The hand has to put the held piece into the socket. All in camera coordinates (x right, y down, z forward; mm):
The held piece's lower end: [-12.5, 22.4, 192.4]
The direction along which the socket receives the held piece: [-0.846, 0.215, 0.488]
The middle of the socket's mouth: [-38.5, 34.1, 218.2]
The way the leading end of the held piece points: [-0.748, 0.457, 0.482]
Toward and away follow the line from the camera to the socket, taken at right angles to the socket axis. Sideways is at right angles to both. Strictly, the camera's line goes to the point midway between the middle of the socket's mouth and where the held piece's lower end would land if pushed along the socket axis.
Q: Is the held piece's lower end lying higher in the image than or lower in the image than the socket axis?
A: Higher
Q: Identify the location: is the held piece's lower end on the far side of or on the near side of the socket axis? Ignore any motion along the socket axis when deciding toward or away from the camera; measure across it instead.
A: Near side
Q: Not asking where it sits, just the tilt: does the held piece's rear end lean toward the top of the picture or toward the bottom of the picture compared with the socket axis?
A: Up
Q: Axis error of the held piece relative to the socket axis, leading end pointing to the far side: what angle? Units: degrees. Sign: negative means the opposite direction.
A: +3
